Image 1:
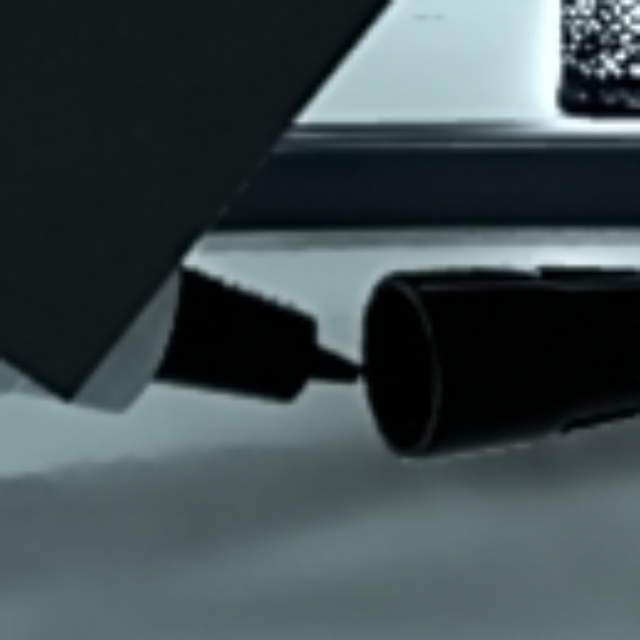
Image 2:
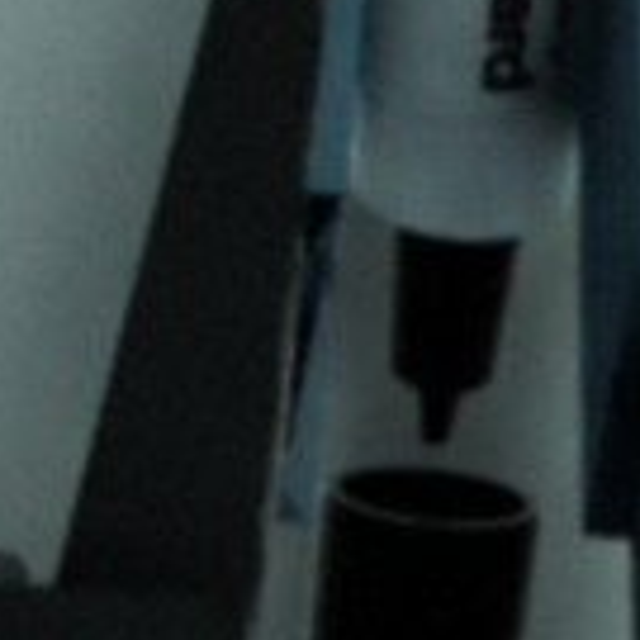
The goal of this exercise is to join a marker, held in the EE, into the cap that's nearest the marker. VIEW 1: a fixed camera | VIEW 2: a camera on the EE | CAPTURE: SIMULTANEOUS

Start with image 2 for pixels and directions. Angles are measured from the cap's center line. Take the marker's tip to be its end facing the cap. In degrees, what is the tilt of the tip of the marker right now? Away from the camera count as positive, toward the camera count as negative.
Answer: +20°
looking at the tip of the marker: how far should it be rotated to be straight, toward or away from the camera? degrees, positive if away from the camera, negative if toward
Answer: -20°
